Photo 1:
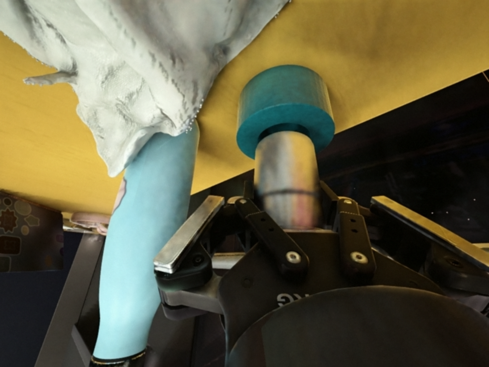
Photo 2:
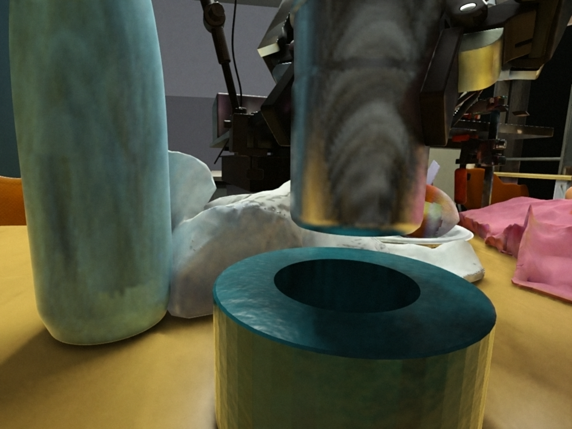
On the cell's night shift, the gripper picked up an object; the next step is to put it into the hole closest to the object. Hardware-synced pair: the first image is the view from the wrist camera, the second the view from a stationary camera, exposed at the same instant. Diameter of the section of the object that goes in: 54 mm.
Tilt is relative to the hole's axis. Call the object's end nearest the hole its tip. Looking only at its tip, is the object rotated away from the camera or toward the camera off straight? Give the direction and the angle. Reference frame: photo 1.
Away from the camera, 3°

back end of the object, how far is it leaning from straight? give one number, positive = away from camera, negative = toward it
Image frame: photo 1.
-3°

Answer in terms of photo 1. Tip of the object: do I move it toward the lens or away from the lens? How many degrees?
Toward the lens, 3°

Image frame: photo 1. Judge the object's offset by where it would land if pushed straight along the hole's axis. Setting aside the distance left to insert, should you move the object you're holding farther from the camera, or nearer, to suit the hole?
Farther

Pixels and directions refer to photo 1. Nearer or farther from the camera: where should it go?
farther
